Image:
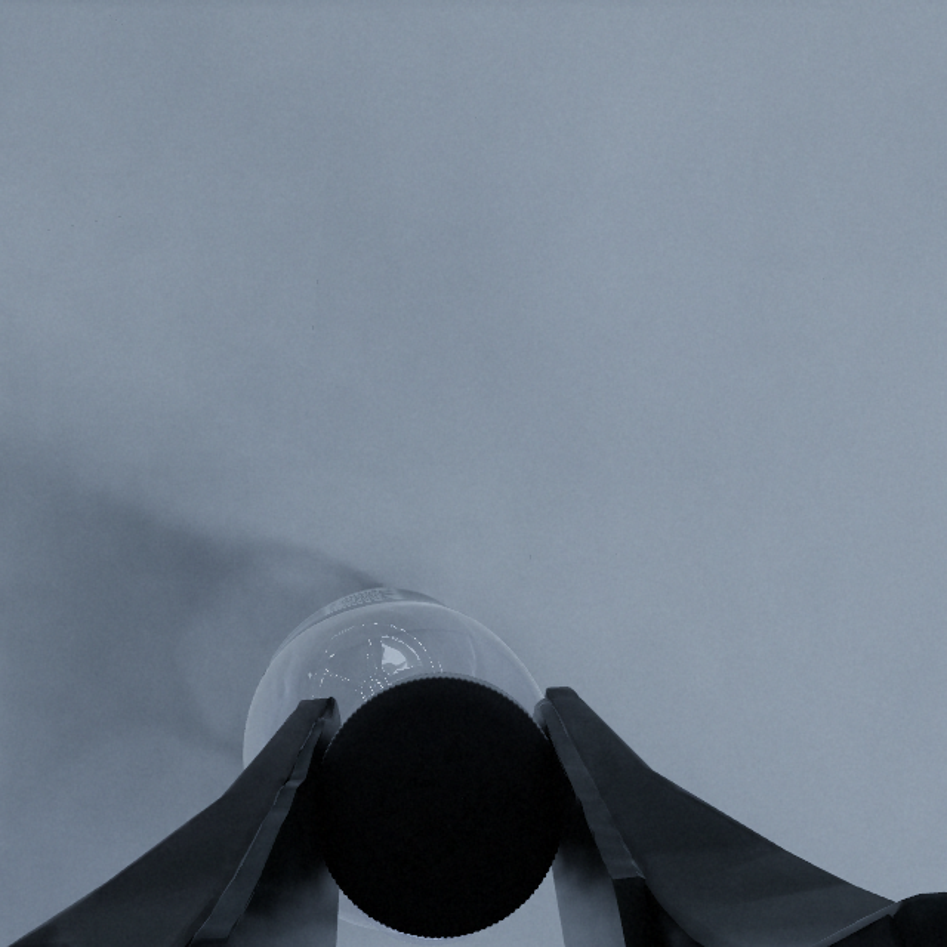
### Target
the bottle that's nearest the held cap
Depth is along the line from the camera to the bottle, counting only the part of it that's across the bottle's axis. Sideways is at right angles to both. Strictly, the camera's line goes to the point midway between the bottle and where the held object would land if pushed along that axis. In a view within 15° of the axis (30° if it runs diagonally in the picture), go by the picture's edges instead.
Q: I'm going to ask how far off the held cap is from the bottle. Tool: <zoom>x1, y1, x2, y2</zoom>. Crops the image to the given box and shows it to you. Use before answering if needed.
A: <zoom>160, 357, 750, 947</zoom>
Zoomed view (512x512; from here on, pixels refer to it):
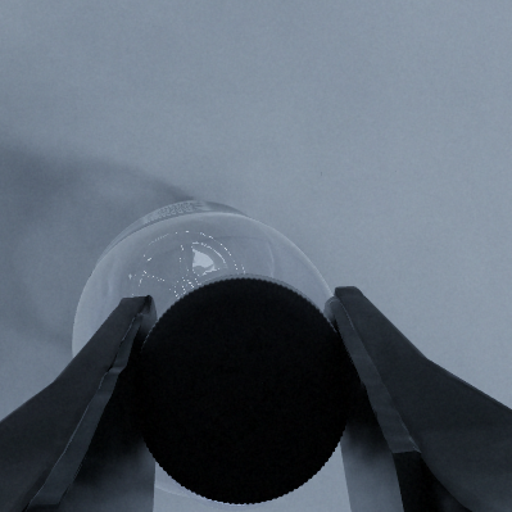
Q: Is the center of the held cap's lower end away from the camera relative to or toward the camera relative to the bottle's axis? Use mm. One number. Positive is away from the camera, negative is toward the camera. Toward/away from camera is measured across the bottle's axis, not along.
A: -8.7
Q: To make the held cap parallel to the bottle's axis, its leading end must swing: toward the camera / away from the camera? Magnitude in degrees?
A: 9 degrees toward
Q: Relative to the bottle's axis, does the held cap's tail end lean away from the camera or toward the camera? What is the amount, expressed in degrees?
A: 9 degrees toward
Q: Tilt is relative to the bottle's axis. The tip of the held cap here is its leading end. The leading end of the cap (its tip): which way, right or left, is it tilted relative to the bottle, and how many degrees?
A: Right, 5°
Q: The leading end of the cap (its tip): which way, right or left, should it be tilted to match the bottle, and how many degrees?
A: Left, 5°
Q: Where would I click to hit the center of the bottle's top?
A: x=240, y=426
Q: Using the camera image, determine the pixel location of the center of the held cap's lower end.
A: x=243, y=376
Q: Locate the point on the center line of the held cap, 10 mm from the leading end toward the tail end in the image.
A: x=242, y=385
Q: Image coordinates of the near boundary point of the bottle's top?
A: x=208, y=353
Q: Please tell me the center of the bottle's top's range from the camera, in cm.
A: 14.9 cm
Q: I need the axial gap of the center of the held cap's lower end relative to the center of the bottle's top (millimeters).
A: 6.8
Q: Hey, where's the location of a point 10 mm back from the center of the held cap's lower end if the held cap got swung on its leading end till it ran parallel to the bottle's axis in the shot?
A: x=252, y=393
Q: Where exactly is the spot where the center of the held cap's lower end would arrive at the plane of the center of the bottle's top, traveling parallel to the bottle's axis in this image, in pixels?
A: x=238, y=365
